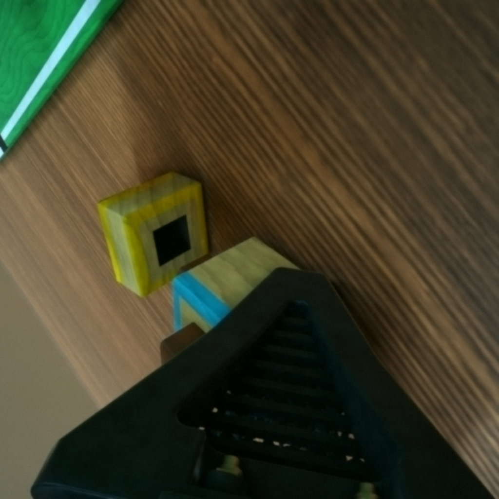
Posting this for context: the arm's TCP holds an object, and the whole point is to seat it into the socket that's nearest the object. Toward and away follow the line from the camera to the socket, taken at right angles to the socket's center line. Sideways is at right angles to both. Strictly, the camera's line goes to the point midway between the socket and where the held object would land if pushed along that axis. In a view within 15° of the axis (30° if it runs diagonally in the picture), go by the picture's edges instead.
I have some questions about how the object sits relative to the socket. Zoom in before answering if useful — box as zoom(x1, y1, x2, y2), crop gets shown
zoom(110, 190, 280, 360)
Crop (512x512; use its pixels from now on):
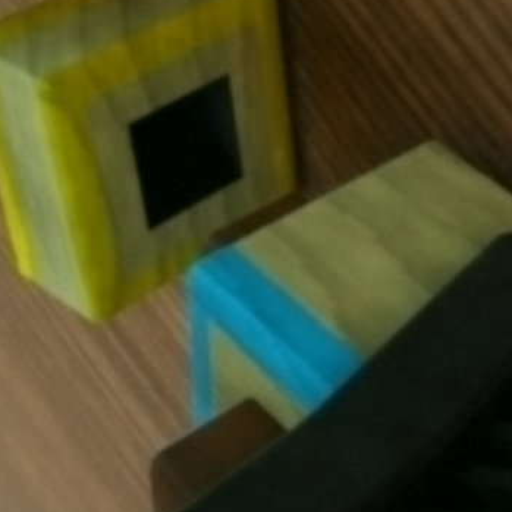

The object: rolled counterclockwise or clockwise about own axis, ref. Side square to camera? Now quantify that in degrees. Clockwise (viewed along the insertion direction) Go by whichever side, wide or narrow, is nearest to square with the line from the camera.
clockwise, 33.1°

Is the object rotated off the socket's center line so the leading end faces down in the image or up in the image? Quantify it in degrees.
up, 8.9°

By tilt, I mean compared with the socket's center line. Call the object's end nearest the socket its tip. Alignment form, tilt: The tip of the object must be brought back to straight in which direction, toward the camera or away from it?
The tip must be brought back 3.8° away from the camera.

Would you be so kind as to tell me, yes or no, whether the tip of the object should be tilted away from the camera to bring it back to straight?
Yes

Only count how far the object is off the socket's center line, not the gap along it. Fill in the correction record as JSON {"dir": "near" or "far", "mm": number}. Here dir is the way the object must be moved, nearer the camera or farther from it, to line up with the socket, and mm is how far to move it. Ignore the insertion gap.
{"dir": "near", "mm": 4.7}

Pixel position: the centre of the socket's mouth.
(189, 152)

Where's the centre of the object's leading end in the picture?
(245, 251)

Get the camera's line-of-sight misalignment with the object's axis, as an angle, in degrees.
54.0°

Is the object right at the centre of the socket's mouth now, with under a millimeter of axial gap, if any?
no

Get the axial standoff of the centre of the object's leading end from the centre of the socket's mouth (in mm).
10.3 mm
